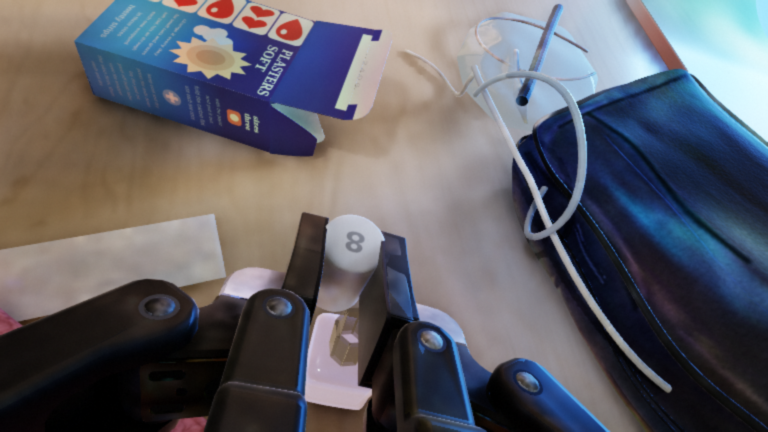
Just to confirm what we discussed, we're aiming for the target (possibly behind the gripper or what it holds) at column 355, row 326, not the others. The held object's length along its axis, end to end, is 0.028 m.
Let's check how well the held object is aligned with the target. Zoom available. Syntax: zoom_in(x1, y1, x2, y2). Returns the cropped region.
zoom_in(250, 180, 420, 350)
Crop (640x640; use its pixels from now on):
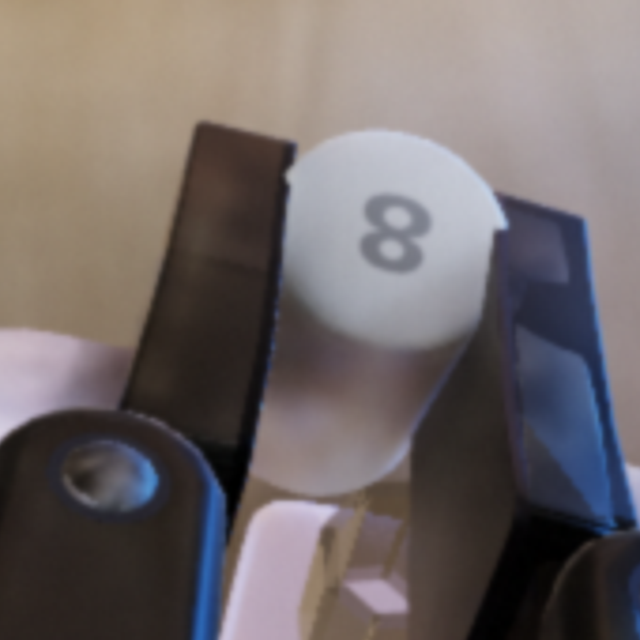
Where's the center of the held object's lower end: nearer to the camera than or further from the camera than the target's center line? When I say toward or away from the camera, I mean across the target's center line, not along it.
further
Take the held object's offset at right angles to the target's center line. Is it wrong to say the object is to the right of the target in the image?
Yes
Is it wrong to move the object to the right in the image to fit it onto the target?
No
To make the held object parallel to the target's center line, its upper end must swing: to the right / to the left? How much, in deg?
6 degrees left
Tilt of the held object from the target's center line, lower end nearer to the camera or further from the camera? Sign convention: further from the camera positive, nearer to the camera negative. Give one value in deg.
-2
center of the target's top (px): (397, 553)
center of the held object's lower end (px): (315, 391)
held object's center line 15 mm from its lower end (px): (355, 312)
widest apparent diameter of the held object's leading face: 219 px
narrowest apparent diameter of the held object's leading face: 199 px
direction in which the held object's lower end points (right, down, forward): [-0.29, 0.52, 0.81]
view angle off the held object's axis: 26 degrees
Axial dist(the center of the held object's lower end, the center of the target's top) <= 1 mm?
no
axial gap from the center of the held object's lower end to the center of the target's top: 10.6 mm
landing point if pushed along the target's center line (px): (305, 440)
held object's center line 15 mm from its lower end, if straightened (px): (332, 312)
